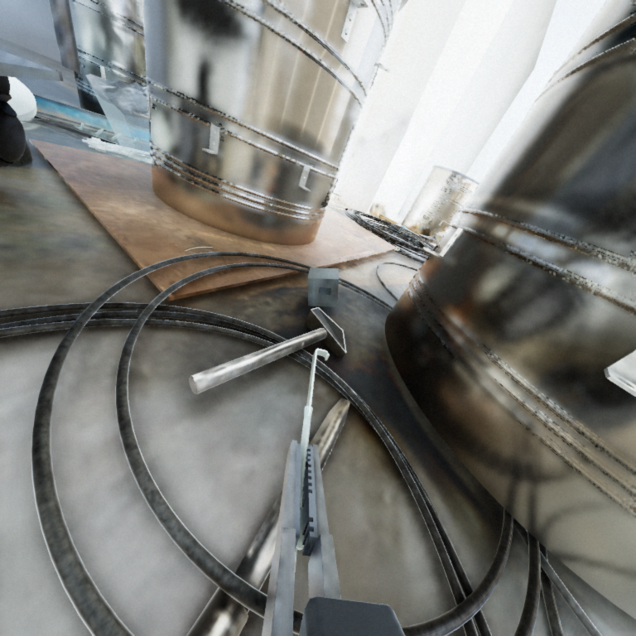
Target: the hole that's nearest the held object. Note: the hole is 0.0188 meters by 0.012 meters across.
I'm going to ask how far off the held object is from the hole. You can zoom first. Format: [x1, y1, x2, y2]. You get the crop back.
[240, 240, 410, 410]
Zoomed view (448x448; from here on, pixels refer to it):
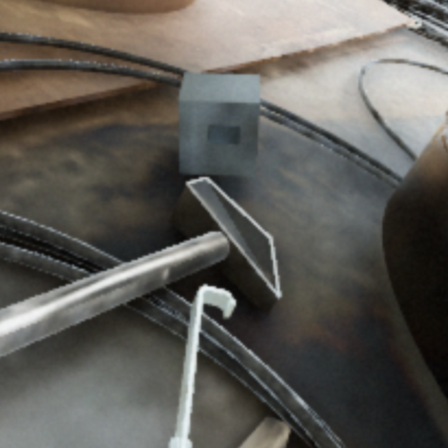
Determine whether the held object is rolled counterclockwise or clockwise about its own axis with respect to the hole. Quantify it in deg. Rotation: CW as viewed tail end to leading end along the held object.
18° clockwise
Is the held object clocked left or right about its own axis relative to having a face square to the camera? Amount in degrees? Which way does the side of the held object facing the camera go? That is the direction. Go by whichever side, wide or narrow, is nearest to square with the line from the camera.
15° right
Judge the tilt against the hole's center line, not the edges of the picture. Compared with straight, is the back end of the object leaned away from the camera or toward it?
Away from the camera
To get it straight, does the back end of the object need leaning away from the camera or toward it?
Toward the camera
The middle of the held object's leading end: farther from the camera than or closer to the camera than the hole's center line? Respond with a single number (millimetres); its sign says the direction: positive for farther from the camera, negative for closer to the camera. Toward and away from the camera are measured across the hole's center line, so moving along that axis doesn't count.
-1.8
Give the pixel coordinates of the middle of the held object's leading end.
(214, 294)
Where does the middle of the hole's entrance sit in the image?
(223, 135)
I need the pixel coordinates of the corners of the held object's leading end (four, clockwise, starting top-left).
(202, 283), (232, 291), (225, 305), (196, 297)
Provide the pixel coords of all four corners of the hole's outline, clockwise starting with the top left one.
(207, 125), (240, 126), (239, 144), (207, 143)
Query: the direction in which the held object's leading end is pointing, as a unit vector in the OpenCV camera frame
[0.08, -0.62, 0.78]
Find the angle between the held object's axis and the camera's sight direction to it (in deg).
47
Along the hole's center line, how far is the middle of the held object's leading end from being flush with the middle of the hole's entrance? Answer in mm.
Can't tell exactly at this size: probably 116 to 151 mm. A closer look would help.
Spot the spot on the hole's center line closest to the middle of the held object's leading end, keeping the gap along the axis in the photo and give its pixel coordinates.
(212, 297)
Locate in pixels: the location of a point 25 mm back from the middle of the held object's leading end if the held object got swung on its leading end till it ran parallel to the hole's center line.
(211, 343)
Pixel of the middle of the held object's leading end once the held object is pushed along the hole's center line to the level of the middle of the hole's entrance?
(224, 132)
